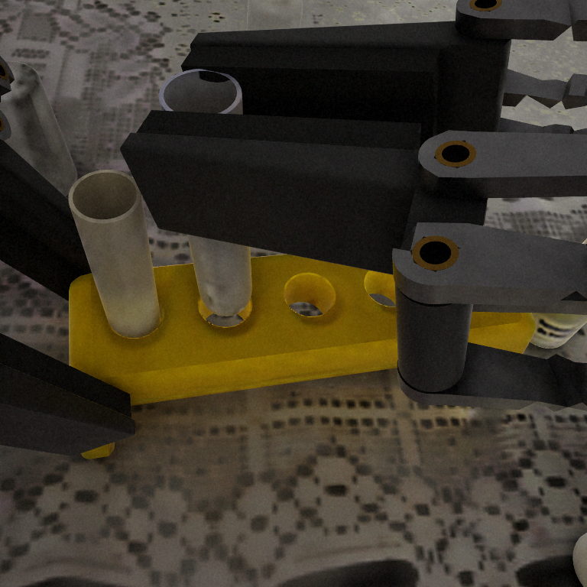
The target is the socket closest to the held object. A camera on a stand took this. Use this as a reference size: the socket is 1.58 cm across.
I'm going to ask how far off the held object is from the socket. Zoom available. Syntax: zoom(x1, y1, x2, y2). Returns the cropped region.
zoom(160, 220, 290, 350)
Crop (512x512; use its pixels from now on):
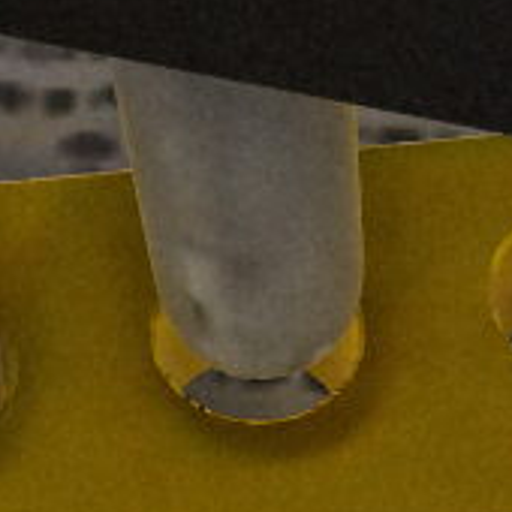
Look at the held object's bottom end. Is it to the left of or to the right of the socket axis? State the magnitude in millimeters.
right, 1 mm
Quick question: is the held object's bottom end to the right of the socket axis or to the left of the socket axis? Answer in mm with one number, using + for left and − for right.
-1
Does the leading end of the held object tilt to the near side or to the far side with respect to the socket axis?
near side
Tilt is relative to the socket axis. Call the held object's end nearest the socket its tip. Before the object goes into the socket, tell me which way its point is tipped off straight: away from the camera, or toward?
Toward
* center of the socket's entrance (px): (258, 329)
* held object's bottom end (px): (265, 318)
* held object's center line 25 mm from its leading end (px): (240, 117)
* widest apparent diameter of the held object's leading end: 168 px
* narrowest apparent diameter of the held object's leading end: 137 px
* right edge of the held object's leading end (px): (350, 316)
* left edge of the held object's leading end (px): (181, 320)
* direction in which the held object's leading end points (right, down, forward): [-0.02, 0.57, 0.82]
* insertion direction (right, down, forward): [-0.11, 0.54, 0.84]
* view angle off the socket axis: 32°
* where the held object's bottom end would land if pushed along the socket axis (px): (265, 328)
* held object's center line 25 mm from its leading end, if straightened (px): (272, 129)
